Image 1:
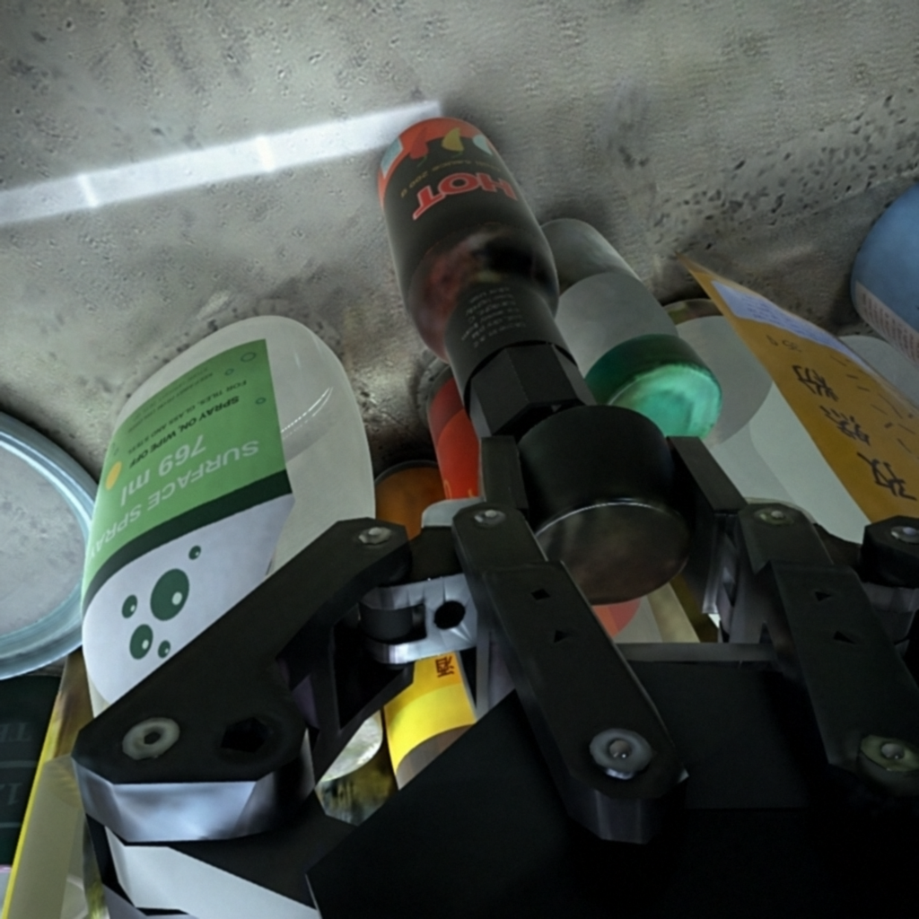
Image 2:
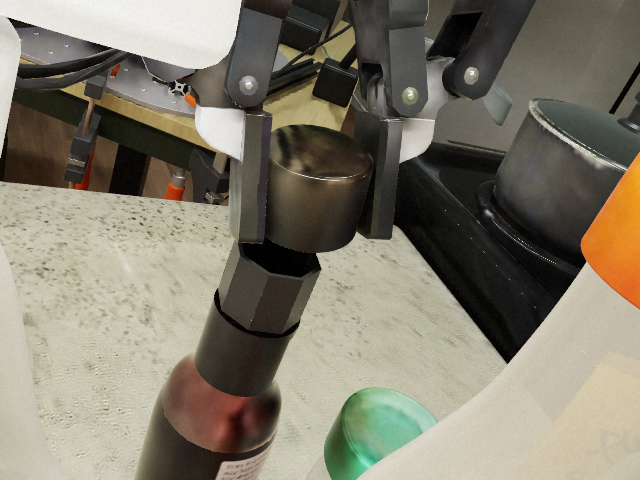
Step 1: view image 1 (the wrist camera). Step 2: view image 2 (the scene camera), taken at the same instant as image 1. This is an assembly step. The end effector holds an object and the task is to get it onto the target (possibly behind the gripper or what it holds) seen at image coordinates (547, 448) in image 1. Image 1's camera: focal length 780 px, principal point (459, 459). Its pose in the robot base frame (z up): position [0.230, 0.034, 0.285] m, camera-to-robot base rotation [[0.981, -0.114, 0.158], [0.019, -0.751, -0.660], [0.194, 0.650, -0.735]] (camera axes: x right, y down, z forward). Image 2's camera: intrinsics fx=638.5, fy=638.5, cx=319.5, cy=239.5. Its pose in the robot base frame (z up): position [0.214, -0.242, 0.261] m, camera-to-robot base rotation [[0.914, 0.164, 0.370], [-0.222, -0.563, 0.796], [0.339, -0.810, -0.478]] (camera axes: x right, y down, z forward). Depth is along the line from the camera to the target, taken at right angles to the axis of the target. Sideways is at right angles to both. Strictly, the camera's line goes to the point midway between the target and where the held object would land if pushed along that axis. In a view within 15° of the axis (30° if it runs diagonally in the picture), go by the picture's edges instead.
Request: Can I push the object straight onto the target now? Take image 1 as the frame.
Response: Not yet. Tilt the object's rear end 10° right, pivoting on its leading end. Shift the object 6.6 mm left and 1.2 mm away from the camera. Then push it straight on.
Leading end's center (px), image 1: (588, 464)
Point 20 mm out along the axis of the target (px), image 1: (574, 509)
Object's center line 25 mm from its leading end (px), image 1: (606, 555)
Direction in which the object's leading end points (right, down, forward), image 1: [-0.03, -0.70, 0.72]
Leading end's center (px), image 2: (303, 220)
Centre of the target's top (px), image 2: (278, 252)
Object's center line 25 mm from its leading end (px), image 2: (319, 150)
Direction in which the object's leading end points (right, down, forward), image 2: [-0.19, 0.80, 0.57]
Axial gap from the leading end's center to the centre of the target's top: 11.0 mm
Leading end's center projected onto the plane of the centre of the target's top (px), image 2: (292, 248)
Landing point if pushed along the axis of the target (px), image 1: (572, 432)
